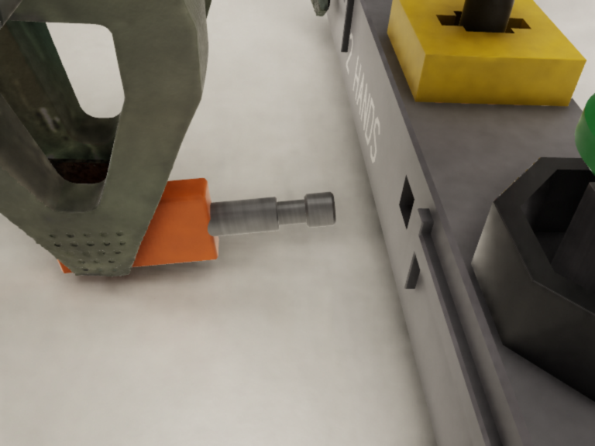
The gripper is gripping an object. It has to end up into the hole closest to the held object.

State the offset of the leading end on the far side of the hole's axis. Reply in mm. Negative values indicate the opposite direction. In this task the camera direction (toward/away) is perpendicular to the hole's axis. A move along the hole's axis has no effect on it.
0

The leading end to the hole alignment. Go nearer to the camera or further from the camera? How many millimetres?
0 mm

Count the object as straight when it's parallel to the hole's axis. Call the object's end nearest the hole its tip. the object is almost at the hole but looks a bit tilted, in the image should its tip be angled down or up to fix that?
its tip should be angled down.

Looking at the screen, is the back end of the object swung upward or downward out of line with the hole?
downward

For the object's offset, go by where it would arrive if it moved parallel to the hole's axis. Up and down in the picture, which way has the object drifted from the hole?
Down

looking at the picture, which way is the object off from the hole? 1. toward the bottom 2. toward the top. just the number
1

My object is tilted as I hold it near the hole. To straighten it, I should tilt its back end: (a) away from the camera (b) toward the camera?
b

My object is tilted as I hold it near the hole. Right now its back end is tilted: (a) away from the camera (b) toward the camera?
a
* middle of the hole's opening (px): [406, 202]
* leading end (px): [334, 208]
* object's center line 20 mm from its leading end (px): [249, 216]
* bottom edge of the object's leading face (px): [335, 225]
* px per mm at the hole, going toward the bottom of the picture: 4.2
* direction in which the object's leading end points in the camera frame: [1.00, -0.09, 0.00]
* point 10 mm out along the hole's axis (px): [364, 201]
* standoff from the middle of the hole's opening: 17 mm
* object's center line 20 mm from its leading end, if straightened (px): [248, 207]
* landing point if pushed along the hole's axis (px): [406, 208]
